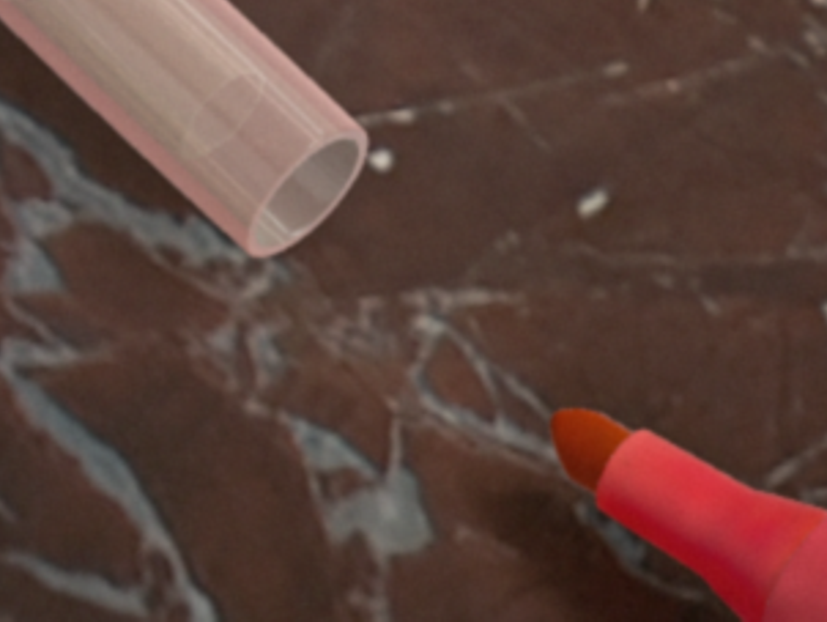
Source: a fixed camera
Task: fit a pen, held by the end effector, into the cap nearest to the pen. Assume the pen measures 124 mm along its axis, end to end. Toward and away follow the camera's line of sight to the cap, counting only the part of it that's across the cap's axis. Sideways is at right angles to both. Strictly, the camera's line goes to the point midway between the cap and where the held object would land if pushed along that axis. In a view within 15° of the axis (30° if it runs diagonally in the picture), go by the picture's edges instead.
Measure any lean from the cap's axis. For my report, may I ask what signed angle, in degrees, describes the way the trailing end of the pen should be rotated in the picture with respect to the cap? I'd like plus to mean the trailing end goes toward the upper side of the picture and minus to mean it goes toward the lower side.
-11°
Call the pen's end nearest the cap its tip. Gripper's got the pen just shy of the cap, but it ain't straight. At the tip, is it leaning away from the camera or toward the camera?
Away
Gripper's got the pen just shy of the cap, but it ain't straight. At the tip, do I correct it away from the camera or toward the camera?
Toward
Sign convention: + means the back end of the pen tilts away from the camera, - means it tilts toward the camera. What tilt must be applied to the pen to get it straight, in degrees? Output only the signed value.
+5
